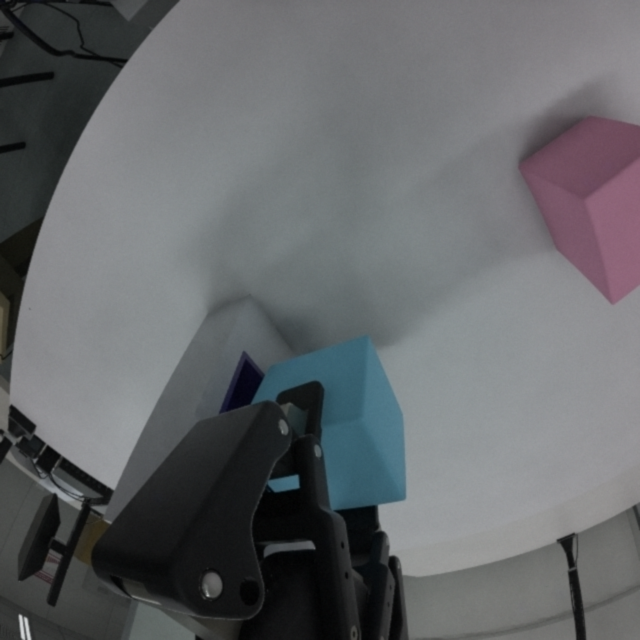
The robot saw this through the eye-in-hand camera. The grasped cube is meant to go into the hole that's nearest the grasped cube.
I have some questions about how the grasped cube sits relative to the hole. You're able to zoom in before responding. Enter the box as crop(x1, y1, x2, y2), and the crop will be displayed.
crop(190, 250, 490, 550)
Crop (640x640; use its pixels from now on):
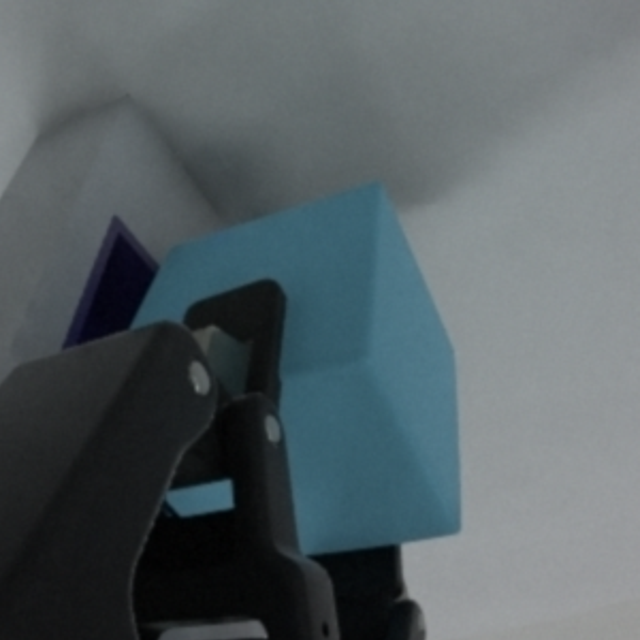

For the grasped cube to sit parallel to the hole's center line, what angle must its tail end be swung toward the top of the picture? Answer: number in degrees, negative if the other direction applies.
0

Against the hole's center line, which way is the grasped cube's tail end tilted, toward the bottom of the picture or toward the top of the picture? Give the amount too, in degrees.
0°

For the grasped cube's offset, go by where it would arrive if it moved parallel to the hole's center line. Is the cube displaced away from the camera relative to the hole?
Yes

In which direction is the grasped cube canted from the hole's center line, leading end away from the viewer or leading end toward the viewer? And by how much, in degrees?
toward, 1°

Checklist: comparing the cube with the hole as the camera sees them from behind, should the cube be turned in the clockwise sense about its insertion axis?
No

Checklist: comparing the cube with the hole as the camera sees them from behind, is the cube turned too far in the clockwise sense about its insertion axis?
Yes

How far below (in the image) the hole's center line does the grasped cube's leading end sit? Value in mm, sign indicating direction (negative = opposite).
3

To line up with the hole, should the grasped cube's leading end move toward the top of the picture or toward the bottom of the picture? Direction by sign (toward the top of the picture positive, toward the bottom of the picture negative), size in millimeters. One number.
3

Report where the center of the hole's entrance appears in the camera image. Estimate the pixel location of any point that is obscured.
x=159, y=398

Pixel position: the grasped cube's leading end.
x=194, y=403

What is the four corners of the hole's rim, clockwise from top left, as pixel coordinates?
x=118, y=230, x=238, y=365, x=206, y=557, x=41, y=444

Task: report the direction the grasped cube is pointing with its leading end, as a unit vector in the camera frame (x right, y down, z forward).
[-0.89, 0.32, 0.33]

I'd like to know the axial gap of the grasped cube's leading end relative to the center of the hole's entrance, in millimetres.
5 mm

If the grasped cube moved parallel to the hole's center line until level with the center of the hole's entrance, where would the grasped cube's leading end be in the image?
x=179, y=405
